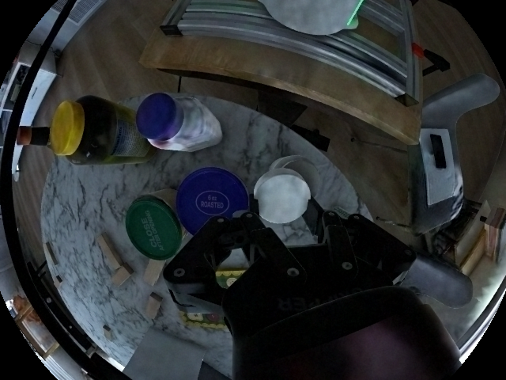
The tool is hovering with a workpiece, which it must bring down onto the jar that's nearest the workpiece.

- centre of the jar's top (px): [299, 182]
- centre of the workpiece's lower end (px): [280, 193]
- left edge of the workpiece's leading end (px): [253, 193]
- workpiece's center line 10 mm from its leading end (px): [282, 198]
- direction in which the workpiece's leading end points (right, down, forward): [-0.03, -0.43, 0.90]
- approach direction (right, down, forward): [0.03, -0.14, 0.99]
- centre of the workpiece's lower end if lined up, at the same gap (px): [301, 183]
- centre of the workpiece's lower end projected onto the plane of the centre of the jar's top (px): [279, 191]
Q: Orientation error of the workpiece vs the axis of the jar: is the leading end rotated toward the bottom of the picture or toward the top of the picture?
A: up
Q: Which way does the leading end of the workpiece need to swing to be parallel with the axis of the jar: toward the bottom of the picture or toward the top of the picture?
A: down
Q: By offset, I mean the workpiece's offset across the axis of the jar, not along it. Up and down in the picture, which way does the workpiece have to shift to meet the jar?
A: Up
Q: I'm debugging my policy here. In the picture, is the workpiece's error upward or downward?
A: Downward
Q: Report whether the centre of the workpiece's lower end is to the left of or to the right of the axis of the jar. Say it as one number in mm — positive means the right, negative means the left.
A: -18.5
